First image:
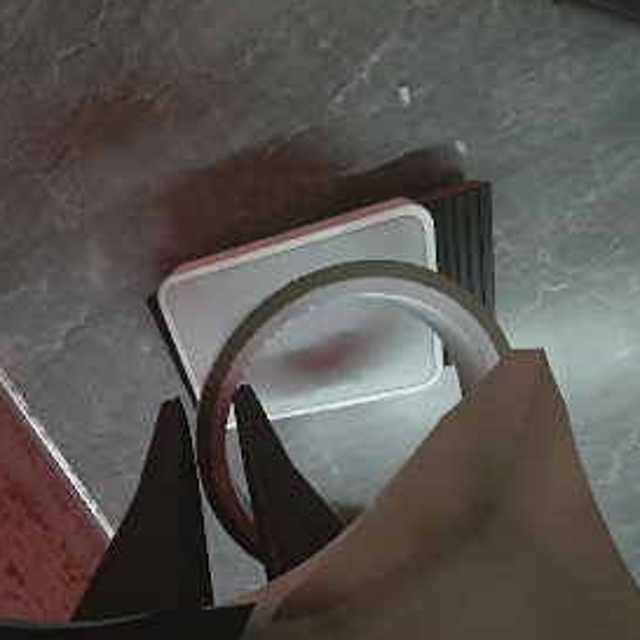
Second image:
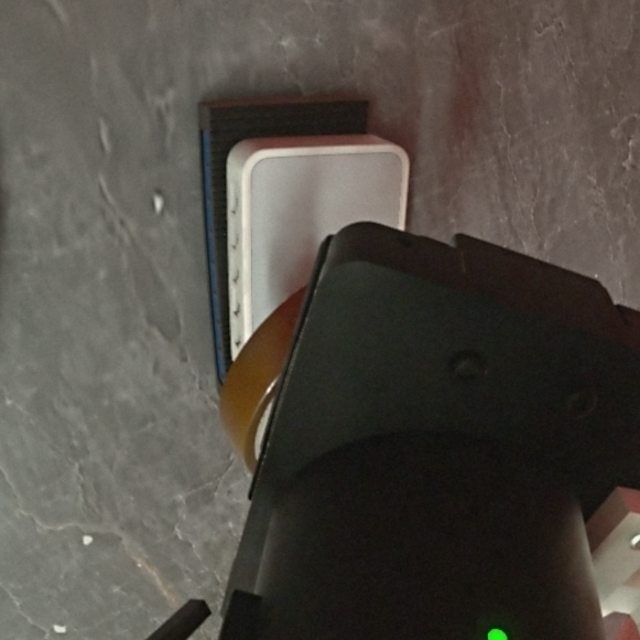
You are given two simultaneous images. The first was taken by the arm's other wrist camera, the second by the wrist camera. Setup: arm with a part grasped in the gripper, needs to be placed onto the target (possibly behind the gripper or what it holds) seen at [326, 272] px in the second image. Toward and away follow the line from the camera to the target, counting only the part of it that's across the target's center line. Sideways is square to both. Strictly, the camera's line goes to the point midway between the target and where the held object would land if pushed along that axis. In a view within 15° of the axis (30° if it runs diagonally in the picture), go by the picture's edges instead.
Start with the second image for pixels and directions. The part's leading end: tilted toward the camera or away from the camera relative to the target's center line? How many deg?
Toward, 22 degrees

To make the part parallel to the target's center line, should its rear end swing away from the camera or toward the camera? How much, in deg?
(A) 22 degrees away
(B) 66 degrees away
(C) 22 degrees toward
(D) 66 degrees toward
C

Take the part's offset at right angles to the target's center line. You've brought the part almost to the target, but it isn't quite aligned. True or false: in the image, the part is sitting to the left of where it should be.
True

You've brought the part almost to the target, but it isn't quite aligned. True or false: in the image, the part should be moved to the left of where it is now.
False

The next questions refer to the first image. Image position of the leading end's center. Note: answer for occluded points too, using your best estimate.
(345, 426)

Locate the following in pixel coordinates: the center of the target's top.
(300, 336)

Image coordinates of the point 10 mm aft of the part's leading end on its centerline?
(357, 435)

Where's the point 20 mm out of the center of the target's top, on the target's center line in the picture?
(299, 355)

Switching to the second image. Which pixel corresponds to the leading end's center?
(339, 360)

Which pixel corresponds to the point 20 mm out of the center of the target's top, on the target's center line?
(347, 291)

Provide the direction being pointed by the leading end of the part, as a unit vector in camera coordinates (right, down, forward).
[-0.59, -0.61, 0.53]

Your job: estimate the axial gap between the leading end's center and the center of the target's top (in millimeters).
48 mm

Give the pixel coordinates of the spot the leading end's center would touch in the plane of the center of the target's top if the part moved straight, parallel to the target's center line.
(291, 304)

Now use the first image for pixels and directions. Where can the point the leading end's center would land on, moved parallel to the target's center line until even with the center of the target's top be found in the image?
(338, 364)

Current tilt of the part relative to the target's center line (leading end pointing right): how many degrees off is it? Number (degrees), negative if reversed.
-16

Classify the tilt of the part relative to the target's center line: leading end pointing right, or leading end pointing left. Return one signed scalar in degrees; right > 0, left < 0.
-16
